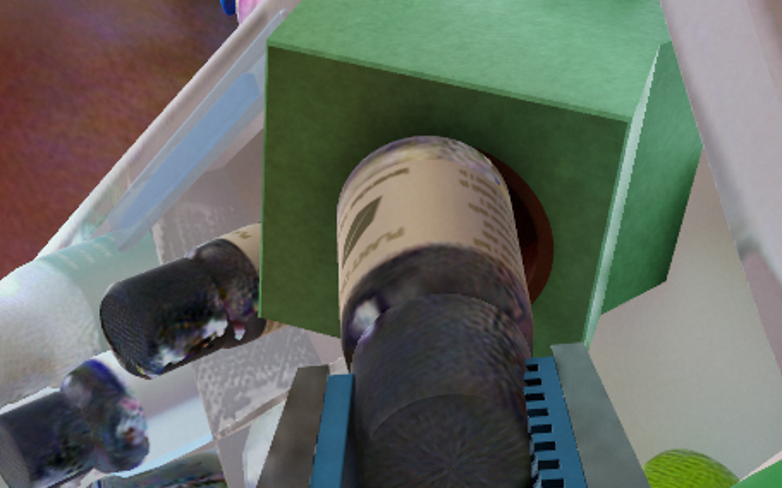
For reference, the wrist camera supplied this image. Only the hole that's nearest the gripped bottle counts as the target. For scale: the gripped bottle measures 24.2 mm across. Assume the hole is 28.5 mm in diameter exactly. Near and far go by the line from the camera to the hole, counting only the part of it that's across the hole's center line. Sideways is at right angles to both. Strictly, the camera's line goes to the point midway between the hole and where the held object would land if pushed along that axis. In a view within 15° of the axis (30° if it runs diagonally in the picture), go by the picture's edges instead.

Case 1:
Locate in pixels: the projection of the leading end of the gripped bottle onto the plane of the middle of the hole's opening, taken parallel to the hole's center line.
(435, 188)
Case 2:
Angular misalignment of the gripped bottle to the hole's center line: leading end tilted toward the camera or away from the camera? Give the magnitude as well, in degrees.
12° away
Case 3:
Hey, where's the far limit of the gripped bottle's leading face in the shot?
(391, 280)
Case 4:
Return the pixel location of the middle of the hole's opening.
(442, 238)
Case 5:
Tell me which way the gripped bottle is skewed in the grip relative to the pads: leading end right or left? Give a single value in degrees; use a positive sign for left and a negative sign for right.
2
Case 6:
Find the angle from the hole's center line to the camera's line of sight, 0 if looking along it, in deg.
36
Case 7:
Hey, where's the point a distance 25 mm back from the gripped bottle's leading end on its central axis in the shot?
(433, 303)
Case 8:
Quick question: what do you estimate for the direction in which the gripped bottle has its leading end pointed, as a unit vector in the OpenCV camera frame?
[0.01, -0.53, 0.85]
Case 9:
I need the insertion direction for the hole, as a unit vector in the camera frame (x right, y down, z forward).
[0.34, -0.56, 0.75]
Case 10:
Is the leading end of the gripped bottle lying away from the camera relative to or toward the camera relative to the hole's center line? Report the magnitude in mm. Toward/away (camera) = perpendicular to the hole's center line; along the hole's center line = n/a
7.3 mm toward
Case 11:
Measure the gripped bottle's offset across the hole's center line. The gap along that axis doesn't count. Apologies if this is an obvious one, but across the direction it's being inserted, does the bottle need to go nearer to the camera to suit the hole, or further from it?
further
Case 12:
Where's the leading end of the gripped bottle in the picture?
(423, 210)
